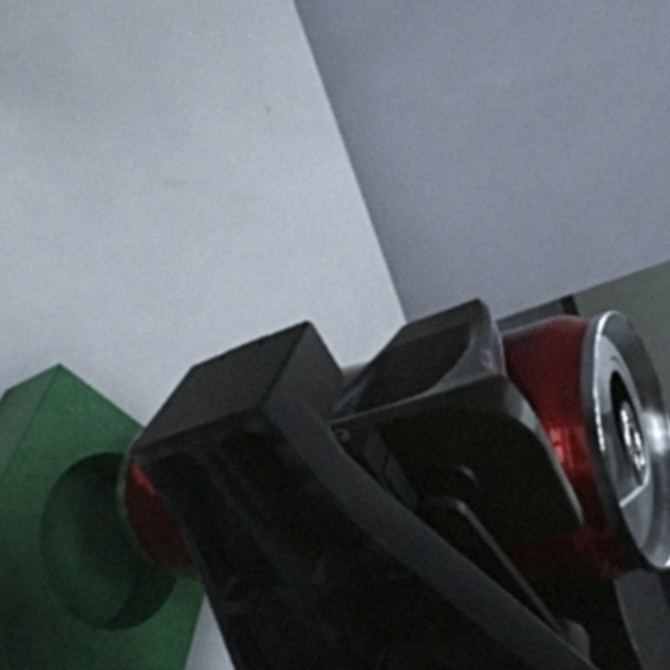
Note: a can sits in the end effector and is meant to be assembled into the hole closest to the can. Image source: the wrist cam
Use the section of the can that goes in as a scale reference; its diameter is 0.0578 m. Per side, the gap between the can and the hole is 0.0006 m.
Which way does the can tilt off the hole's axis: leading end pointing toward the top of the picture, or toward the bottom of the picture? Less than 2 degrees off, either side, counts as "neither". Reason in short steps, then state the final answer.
Leading end at (180, 493)
50 mm back along its center line: (289, 480)
If it were straight, that would be at (293, 462)
The difference has a component of 16.3 px toward the bottom of the picture
At about 3.38 px/mm, that's 16.3 / 3.38 = 4.8 mm
Its back end leans asin(4.8 / 50) = 6° that way, so its leading end points toward the top of the picture
Answer: up

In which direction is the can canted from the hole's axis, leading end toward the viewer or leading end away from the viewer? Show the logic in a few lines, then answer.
If it were straight, the can would be seen about 44° from end-on
It's seen about 40° from end-on
Its back end leans 44 - 40 = 4° toward the viewer, so its leading end points away from the viewer
Answer: away

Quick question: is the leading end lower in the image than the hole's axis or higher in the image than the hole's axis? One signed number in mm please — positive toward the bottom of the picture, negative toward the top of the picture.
-9.5

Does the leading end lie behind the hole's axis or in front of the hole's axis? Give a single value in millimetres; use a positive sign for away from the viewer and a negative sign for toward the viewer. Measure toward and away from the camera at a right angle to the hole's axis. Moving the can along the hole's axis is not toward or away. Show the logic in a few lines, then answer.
Leading end at (180, 493), hole at (117, 538)
Gap along the axis ≈ 18.5 mm
Pushed straight in, it lands at (144, 502)
Its miss has a component of 33.8 px away from the viewer
Scale that way ≈ 2.29 px/mm
Offset = 33.8 / 2.29 = 14.8 mm
Answer: 14.8

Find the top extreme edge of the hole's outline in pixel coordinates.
(99, 452)

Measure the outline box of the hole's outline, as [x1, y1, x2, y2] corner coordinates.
[39, 452, 182, 630]

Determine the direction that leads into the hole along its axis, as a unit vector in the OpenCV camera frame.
[-0.77, 0.28, 0.58]

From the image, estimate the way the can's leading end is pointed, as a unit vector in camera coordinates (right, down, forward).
[-0.75, 0.18, 0.64]

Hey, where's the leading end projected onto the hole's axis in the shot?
(153, 529)
